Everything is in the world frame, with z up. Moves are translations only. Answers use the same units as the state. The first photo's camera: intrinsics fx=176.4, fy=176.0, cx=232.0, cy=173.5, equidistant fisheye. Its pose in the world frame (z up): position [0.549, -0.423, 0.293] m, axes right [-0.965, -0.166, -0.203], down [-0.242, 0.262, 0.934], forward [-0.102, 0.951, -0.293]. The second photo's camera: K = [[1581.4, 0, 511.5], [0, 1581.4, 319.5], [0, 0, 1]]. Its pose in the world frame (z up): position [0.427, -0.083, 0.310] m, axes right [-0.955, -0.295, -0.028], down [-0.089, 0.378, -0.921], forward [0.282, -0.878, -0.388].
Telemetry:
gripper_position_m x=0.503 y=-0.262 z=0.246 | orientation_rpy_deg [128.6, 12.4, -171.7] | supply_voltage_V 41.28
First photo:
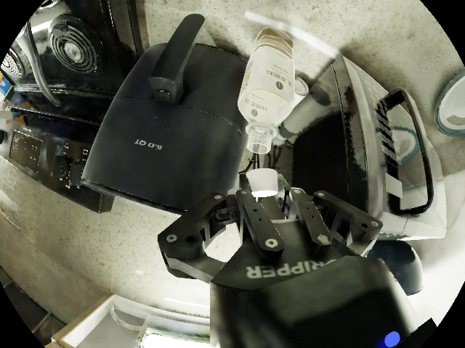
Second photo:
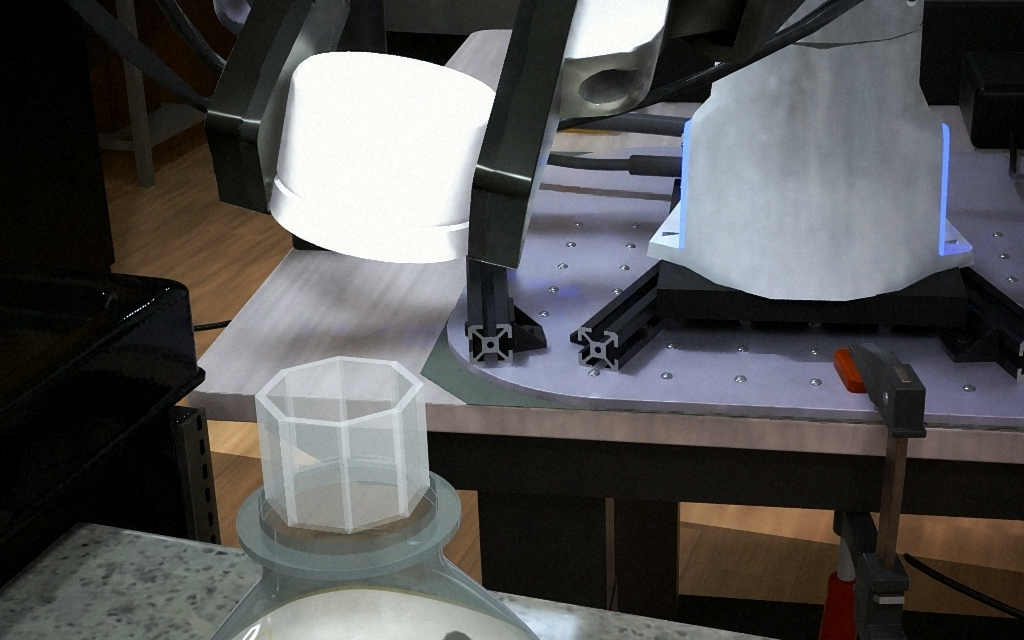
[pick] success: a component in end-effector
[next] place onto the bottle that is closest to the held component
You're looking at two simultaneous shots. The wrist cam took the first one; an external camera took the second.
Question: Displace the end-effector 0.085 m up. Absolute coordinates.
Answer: x=0.503 y=-0.262 z=0.331
